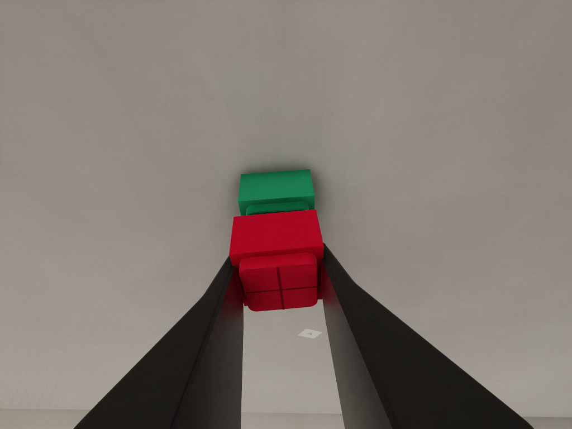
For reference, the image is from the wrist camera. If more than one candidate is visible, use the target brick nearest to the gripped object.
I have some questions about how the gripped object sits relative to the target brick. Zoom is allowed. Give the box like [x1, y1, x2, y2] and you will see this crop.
[200, 200, 340, 340]
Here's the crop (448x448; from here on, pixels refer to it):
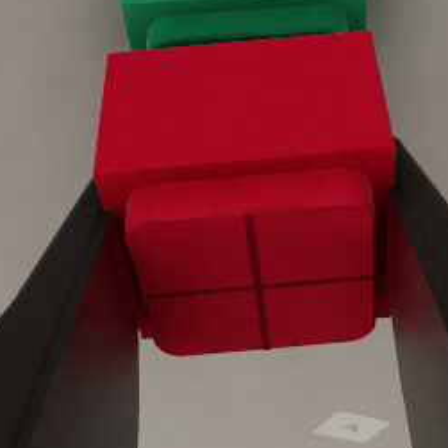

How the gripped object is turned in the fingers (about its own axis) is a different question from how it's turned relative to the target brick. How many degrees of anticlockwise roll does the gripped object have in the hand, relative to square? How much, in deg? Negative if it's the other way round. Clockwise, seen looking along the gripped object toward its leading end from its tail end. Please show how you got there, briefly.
Across its leading end, its midline runs from (129, 143) to (371, 121)
Square in the fingers, that would run from (129, 143) to (371, 122)
So it's rolled about 0°
Answer: 0

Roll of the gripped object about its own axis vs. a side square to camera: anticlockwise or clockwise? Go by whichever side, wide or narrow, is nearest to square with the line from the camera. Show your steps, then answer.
Across its leading end, its midline runs from (129, 143) to (371, 121)
Square to the camera, that would run from (129, 139) to (370, 126)
So it's rolled about 3° anticlockwise
Answer: anticlockwise

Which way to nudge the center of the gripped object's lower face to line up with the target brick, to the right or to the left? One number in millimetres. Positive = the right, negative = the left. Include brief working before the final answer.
Leading end at (250, 132), target brick at (253, 106)
Gap along the axis ≈ 5.6 mm
Pushed straight on, it lands at (249, 101)
Its miss has a component of 4.3 px to the left
Scale that way ≈ 7.35 px/mm
Offset = 4.3 / 7.35 = 0.6 mm
Answer: 0.6

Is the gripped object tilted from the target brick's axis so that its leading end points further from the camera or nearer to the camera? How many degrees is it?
3 degrees further

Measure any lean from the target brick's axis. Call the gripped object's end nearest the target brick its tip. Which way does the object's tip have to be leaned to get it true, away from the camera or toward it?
Toward

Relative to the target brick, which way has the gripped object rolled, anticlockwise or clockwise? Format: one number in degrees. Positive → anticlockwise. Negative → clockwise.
1

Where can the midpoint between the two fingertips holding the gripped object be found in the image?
(260, 192)

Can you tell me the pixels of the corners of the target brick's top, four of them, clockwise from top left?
(140, 41), (352, 26), (351, 162), (168, 175)

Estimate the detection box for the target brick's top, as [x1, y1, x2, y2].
[140, 26, 352, 175]

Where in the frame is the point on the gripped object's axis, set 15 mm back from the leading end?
(255, 223)

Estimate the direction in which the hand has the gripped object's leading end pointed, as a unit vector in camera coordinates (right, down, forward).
[-0.06, -0.65, 0.76]

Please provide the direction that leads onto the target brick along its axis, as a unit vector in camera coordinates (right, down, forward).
[-0.05, -0.68, 0.73]
